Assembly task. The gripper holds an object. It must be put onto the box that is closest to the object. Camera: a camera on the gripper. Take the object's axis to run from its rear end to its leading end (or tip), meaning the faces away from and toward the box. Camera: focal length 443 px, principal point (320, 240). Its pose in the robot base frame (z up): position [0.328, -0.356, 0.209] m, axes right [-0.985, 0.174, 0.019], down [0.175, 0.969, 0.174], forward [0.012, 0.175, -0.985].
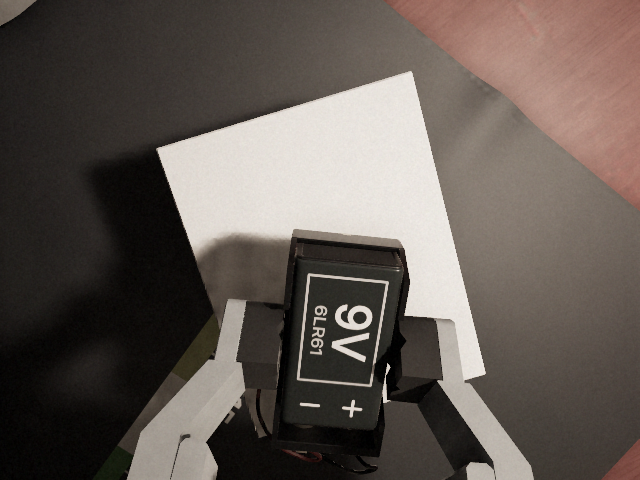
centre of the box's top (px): (329, 268)
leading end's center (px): (334, 324)
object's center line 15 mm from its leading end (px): (336, 352)
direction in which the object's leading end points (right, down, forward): [0.00, -0.30, 0.95]
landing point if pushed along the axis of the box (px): (331, 299)
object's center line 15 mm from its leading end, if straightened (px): (337, 345)
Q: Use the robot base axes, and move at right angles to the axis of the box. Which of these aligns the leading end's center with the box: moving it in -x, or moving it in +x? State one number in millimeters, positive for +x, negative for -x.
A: -1.4
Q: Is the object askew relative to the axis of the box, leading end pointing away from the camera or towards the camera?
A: towards
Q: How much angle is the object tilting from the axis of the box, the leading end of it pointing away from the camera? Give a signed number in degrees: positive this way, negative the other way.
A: -7
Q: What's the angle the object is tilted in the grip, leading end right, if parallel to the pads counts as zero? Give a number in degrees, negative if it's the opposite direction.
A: 0
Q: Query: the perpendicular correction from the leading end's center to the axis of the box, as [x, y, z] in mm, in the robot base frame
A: [-1.4, -11.1, 0.0]
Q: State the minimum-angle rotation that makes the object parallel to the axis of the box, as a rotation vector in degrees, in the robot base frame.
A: [7, -2, 0]
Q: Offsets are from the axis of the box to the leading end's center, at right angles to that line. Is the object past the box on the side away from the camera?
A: Yes
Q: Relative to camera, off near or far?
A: Far
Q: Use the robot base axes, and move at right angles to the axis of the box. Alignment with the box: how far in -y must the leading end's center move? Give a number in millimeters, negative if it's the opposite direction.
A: 11.1
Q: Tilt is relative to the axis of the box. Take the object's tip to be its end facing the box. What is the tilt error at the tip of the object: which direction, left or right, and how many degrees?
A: Right, 2°
